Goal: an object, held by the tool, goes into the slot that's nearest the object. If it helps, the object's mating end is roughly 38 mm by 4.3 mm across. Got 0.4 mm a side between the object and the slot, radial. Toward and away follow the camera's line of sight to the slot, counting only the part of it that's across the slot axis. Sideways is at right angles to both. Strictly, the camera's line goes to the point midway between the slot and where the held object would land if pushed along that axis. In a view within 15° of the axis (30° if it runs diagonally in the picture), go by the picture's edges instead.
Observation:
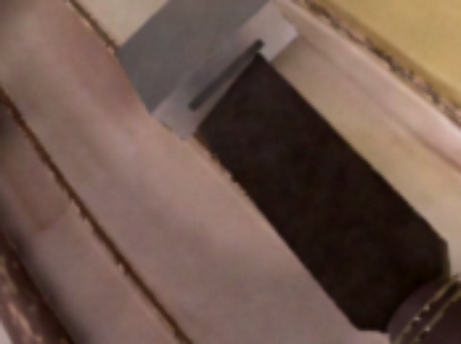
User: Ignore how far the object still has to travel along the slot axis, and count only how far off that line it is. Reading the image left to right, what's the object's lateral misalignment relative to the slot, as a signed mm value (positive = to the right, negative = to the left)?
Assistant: -3 mm
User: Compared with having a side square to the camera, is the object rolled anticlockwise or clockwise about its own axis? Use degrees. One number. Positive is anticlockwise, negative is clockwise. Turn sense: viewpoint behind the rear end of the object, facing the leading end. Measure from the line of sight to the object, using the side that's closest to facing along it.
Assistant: 13
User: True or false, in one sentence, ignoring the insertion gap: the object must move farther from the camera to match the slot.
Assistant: False, it must not move farther from the camera.
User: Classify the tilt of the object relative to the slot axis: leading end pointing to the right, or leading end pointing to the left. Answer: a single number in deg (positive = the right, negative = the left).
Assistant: -1
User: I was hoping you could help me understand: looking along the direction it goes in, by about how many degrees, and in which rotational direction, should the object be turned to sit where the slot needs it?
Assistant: 9° clockwise
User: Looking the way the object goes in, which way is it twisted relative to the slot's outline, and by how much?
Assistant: Counterclockwise, 9°
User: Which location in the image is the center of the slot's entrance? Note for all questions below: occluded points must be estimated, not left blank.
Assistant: (226, 75)
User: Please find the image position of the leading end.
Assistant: (227, 90)
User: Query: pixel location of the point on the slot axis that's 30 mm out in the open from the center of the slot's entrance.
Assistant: (262, 117)
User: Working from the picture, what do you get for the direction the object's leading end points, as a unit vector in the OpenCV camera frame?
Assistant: [-0.49, -0.47, 0.73]
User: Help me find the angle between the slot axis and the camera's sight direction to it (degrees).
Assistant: 40
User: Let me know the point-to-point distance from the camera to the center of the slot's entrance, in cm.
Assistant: 23.6 cm
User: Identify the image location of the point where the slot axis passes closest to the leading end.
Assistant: (230, 80)
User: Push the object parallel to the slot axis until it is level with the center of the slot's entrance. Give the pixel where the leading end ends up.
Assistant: (222, 85)
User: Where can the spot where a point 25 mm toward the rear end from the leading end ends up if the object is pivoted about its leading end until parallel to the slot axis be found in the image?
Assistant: (257, 127)
